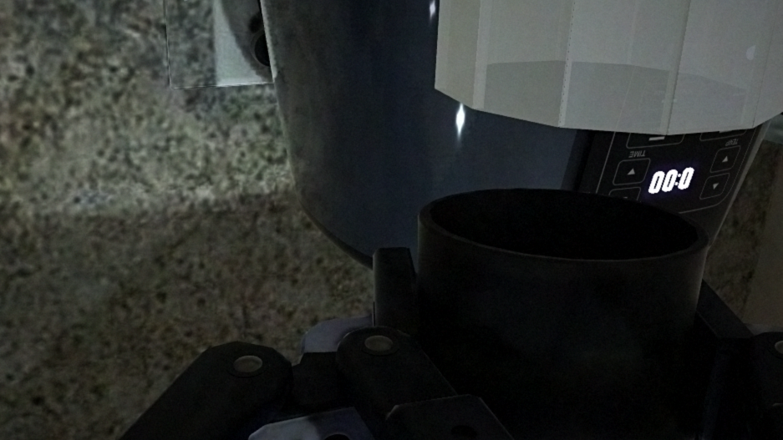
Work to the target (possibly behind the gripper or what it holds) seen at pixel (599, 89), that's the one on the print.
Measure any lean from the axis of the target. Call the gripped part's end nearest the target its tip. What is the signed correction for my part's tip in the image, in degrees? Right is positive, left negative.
2°
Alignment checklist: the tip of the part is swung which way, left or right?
left
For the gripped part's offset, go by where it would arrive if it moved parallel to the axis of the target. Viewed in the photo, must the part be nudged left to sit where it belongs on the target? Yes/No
No
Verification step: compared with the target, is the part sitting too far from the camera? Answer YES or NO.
YES
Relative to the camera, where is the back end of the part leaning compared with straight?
Toward the camera
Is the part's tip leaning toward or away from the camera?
It's leaning away from the camera.
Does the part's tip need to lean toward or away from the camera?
It needs to lean toward the camera.
